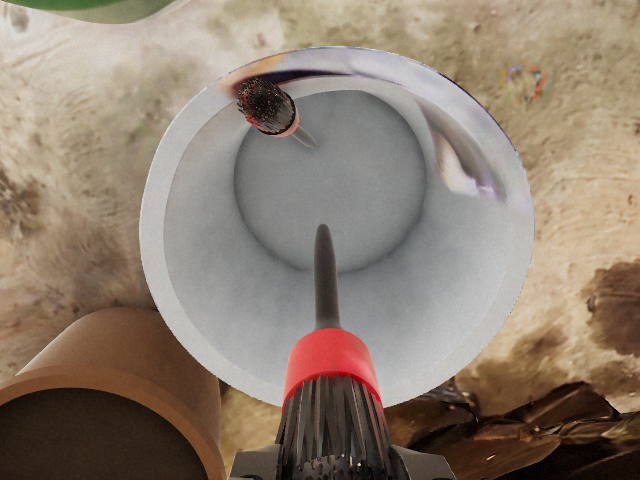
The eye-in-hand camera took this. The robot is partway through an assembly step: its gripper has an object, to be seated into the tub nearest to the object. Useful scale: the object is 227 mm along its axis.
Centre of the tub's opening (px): (337, 242)
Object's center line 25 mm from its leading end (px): (323, 244)
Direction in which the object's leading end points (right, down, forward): [-0.02, -0.36, 0.93]
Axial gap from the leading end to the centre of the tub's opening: 31.9 mm
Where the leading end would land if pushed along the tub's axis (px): (321, 209)
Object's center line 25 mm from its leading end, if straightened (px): (323, 243)
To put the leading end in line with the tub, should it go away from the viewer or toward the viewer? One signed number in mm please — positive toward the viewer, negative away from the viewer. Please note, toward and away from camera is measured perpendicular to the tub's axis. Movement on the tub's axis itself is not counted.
-21.4
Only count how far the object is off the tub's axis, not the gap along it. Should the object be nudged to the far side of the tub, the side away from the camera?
Yes
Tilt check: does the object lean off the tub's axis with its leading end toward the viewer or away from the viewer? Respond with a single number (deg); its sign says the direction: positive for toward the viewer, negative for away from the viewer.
2
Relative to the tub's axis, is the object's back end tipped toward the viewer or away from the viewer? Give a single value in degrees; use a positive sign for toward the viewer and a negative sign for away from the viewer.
-2
